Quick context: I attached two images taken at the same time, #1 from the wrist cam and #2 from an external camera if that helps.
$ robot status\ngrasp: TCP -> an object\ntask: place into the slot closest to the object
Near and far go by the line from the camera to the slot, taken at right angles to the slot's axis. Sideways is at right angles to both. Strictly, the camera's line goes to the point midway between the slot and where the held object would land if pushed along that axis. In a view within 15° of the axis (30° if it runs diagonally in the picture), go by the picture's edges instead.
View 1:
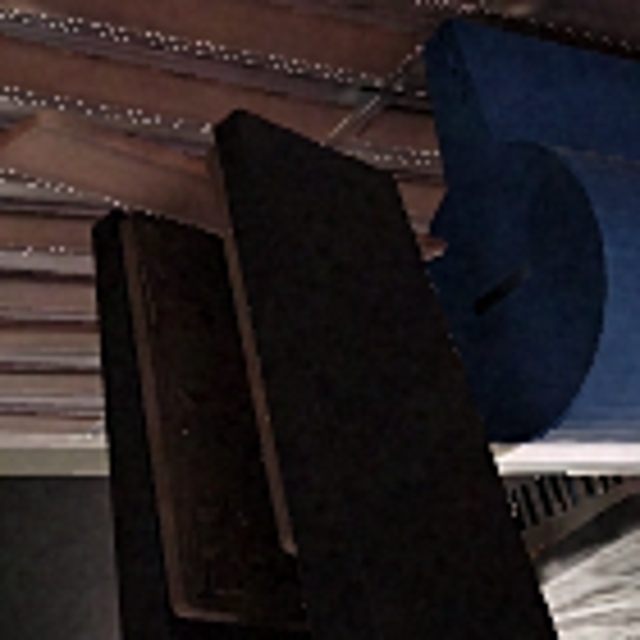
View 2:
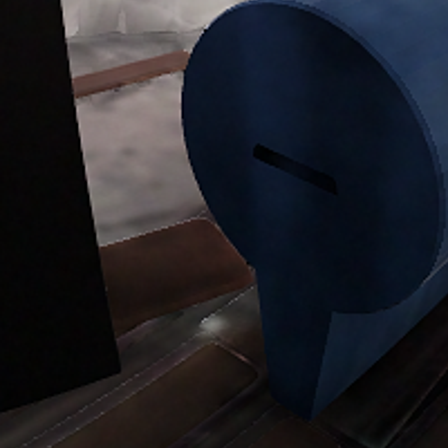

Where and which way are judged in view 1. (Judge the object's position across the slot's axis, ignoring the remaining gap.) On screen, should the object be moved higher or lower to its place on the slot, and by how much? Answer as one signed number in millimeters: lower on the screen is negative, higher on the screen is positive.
-3 mm
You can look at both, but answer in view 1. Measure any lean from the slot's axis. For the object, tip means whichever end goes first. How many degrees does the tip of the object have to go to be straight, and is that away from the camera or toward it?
15°, toward the camera
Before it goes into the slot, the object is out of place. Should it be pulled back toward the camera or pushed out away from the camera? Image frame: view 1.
Pulled back
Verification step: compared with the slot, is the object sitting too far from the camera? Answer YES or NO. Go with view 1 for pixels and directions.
YES
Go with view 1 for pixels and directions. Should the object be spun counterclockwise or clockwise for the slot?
Counterclockwise
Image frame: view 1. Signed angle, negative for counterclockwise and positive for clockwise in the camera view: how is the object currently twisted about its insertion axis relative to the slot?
5°
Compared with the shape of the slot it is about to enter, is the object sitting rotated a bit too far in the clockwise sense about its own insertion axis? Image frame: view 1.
Yes
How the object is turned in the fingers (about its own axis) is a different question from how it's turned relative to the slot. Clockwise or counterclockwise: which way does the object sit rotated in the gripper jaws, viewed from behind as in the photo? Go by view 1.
Clockwise
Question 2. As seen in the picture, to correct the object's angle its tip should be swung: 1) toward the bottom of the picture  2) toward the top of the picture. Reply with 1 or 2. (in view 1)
2
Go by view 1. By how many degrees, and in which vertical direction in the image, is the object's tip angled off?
7° down
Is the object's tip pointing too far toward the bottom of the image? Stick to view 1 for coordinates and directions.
Yes
